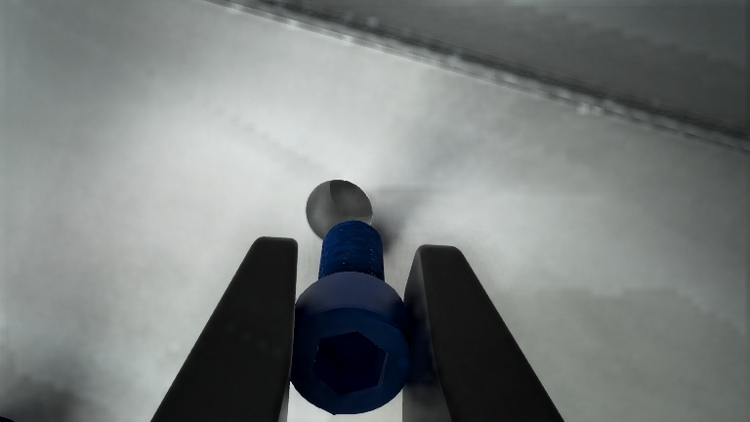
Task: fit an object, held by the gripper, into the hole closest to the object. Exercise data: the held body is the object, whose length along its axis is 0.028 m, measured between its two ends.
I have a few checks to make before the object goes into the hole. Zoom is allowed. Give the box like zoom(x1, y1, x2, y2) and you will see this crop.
zoom(220, 80, 490, 350)
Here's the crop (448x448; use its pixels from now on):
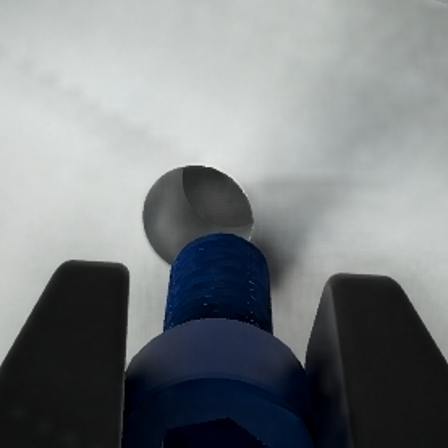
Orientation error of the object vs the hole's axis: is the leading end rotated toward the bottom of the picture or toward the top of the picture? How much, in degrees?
6° up
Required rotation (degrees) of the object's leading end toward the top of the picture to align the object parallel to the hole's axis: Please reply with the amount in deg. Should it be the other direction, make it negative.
-6
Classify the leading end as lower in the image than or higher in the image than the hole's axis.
Lower
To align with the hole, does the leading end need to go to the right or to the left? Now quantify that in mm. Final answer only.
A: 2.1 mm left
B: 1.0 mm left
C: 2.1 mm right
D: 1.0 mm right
A
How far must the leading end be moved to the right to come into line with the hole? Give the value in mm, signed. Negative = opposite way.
-2.1
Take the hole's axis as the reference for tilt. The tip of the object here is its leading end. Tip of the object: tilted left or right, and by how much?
Left by 11°
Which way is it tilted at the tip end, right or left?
left
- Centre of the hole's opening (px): (197, 220)
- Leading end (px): (220, 276)
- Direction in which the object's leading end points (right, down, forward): [-0.02, -0.36, 0.93]
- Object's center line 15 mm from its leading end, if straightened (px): (177, 342)
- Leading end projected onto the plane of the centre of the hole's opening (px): (222, 271)
